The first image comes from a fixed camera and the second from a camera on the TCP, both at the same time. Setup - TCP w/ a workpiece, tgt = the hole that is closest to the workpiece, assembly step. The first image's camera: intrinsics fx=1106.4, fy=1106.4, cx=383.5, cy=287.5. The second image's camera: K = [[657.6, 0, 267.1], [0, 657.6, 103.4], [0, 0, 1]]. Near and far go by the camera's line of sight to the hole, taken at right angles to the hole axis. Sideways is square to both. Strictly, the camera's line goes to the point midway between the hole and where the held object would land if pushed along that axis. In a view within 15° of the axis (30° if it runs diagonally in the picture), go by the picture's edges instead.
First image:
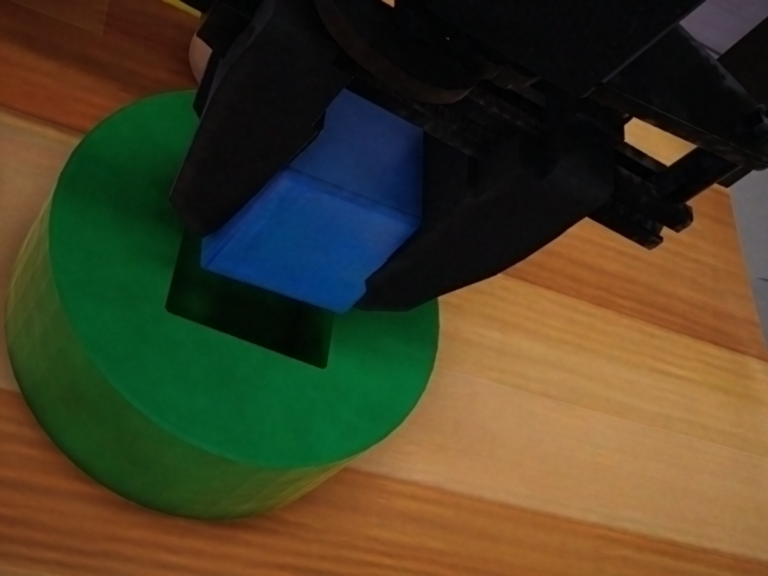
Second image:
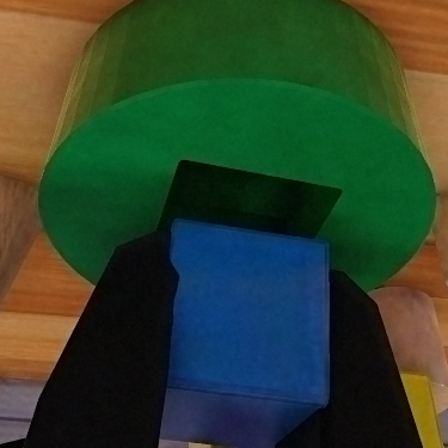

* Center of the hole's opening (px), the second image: [239, 227]
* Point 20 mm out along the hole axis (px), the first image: [311, 209]

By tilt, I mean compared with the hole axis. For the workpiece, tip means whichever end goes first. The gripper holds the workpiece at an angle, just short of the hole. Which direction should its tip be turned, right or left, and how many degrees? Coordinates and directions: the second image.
Left, 4.7 degrees
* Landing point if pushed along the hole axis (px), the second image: [239, 241]

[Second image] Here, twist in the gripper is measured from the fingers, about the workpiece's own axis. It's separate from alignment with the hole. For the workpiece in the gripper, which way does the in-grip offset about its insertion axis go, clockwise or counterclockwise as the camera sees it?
counterclockwise

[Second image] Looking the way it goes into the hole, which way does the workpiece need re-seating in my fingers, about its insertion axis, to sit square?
Clockwise
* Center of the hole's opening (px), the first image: [262, 264]
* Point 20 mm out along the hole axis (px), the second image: [238, 320]

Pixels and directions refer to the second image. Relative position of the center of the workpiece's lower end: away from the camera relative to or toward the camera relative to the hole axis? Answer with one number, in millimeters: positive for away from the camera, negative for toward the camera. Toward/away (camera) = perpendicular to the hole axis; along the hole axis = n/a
5

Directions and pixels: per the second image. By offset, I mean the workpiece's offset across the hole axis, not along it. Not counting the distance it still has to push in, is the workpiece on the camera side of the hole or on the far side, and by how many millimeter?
On the far side, 5 mm.
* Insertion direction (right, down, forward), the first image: [-0.50, 0.45, 0.74]
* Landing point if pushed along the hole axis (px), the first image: [259, 241]
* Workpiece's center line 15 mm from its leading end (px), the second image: [232, 342]
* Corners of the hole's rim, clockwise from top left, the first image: [201, 161], [347, 224], [326, 370], [164, 310]
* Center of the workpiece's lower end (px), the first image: [273, 225]
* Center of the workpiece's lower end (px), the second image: [239, 267]
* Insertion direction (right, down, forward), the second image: [-0.02, -0.69, 0.73]

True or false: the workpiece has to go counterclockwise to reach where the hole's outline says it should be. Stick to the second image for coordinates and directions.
False.

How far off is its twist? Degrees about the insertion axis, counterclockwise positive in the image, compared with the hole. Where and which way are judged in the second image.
+6.6

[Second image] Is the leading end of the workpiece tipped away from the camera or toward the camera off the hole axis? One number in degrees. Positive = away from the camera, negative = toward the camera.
-4.4

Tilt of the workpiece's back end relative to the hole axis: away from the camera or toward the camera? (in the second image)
Away
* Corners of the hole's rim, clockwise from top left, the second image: [179, 158], [344, 189], [287, 282], [146, 261]

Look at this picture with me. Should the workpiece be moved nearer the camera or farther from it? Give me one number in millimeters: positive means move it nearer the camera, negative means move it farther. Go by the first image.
+4 mm
